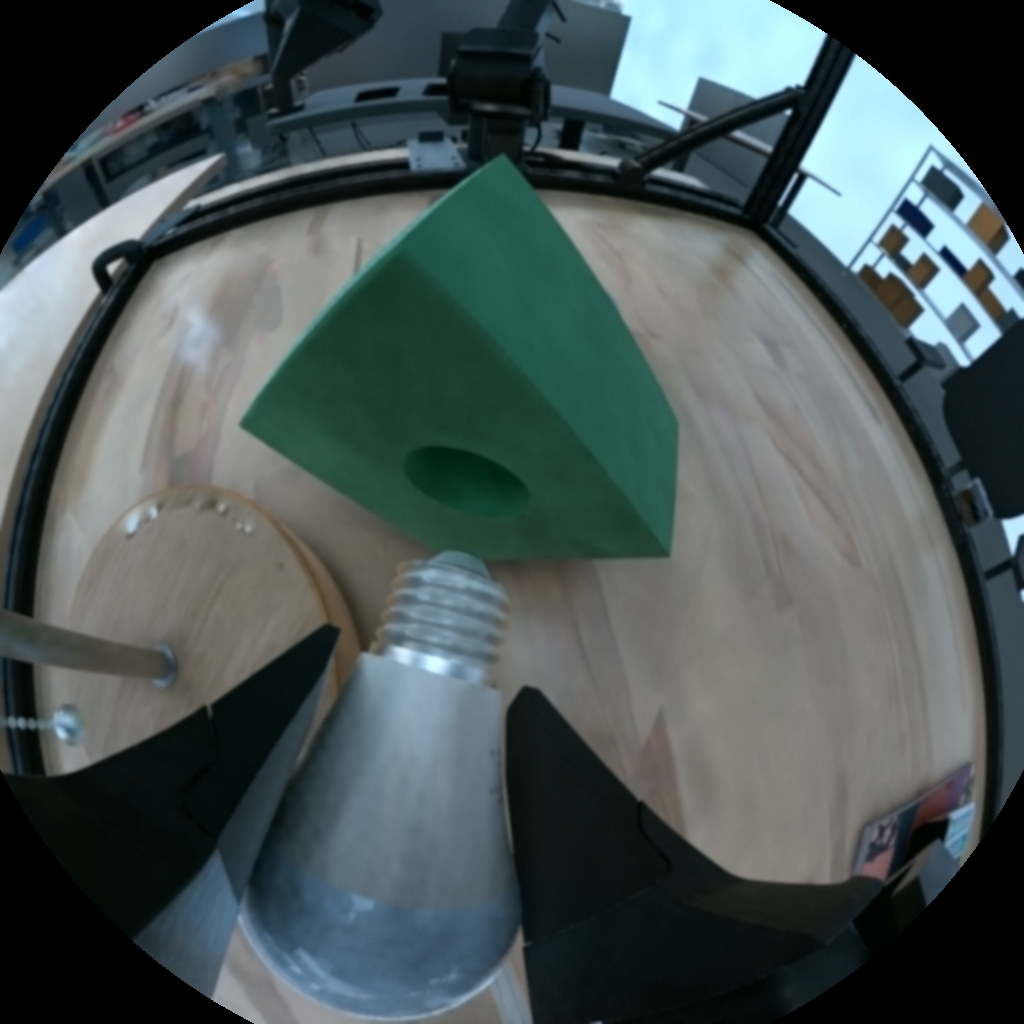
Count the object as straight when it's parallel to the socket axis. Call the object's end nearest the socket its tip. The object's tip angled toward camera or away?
away
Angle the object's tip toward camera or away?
toward
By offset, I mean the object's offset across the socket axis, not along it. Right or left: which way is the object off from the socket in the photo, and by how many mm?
Right, 4.8 mm
